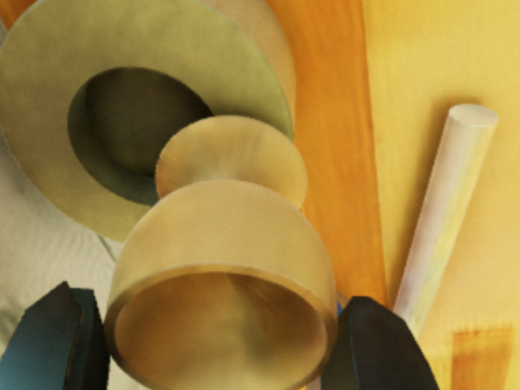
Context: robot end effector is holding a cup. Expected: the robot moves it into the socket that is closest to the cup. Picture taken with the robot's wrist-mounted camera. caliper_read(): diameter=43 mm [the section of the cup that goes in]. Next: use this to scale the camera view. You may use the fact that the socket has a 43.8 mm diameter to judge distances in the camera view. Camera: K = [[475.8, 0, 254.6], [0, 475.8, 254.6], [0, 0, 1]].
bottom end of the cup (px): (232, 181)
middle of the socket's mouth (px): (146, 144)
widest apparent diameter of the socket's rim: 164 px
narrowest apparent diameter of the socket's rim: 130 px
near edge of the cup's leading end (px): (257, 117)
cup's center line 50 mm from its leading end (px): (223, 316)
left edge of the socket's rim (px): (67, 117)
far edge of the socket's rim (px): (133, 202)
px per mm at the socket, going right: 3.7
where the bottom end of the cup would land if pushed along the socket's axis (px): (233, 176)
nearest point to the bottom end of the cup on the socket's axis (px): (143, 149)
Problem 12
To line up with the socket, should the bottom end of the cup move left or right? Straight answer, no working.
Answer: left
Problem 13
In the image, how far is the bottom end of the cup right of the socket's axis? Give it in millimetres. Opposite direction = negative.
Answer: +26.1
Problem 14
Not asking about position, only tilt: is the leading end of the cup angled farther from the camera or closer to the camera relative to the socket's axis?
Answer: farther
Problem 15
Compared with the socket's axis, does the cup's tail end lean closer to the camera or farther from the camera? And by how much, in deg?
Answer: closer, 2 degrees
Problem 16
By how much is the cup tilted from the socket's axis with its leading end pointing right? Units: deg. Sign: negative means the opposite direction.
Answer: -4
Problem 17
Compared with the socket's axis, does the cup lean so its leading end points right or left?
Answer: left
